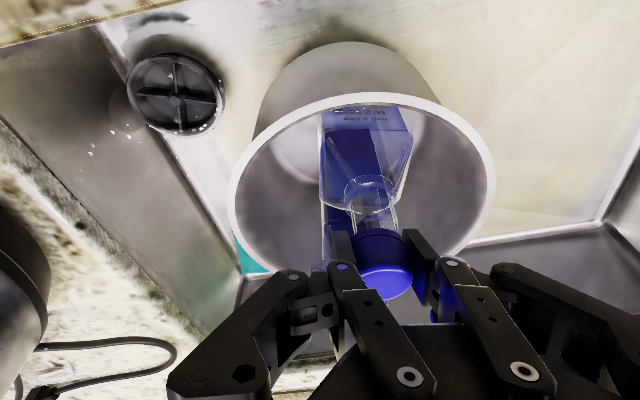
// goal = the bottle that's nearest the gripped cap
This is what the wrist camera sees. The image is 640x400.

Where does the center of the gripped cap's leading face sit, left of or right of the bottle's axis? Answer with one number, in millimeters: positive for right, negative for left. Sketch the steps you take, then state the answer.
Leading end at (373, 248), bottle at (375, 228)
Gap along the axis ≈ 14.7 mm
Pushed straight on, it lands at (369, 228)
Its miss has a component of 5.6 px left
Scale that way ≈ 1.82 px/mm
Offset = 5.6 / 1.82 = 3.1 mm
=> -3.1
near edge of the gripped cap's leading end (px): (369, 228)
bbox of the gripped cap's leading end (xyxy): [343, 228, 404, 267]
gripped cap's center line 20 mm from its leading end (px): (380, 281)
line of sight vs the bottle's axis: 48°
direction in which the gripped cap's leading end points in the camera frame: [-0.04, -0.67, 0.74]
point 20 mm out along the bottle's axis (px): (381, 257)
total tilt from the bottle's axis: 1°
